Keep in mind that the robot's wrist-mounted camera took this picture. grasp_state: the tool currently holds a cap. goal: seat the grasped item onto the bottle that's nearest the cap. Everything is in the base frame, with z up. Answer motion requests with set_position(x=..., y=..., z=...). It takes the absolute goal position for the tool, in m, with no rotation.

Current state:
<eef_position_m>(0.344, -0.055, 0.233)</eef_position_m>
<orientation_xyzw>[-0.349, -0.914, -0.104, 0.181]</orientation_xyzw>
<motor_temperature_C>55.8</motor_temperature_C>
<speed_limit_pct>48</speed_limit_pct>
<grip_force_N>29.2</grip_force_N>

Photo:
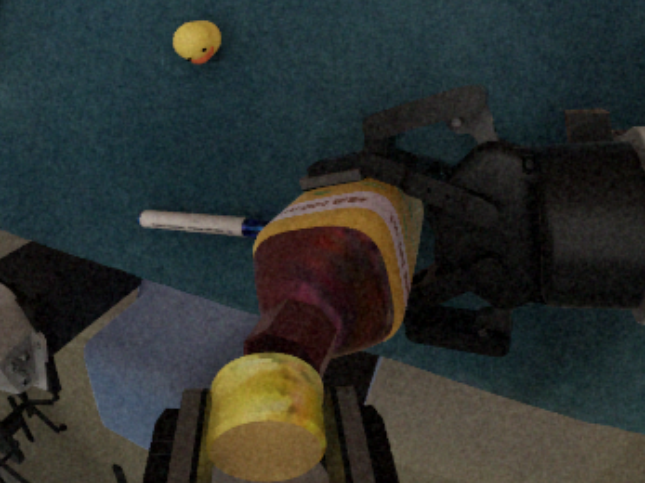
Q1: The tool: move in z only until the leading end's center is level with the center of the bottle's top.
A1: set_position(x=0.344, y=-0.055, z=0.220)

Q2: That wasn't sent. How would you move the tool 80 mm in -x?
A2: set_position(x=0.264, y=-0.055, z=0.233)

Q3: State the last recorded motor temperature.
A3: 55.8 C
